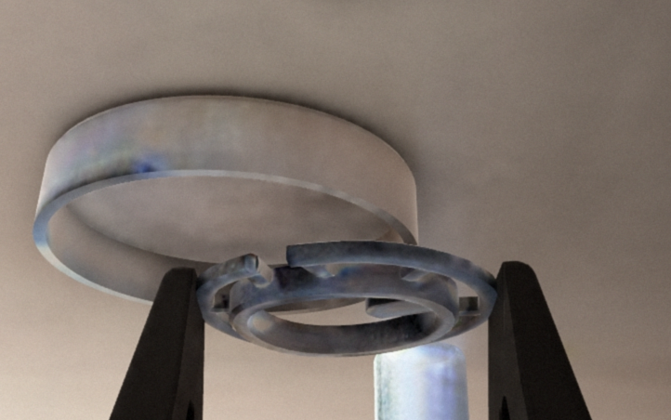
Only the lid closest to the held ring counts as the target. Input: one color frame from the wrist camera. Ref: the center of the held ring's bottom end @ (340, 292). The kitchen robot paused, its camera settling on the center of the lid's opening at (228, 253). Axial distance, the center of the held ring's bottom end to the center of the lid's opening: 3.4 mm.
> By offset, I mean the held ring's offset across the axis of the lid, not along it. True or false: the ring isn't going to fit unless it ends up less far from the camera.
True

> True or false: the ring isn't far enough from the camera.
False

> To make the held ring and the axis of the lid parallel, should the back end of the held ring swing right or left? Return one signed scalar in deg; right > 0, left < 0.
-1.3

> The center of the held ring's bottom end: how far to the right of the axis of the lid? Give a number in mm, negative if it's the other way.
14.3

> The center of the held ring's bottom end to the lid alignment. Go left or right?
Left

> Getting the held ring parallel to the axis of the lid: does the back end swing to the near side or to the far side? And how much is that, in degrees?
Near side, 1.2°

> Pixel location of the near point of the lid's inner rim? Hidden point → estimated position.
(222, 175)

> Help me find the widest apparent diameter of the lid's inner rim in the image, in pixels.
358 px

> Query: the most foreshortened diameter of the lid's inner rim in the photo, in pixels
134 px

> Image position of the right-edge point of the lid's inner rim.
(406, 261)

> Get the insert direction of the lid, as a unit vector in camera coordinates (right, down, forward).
[0.02, -0.89, 0.45]

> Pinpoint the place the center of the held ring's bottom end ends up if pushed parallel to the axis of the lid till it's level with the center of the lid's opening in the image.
(340, 267)

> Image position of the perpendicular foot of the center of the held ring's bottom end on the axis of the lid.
(226, 279)
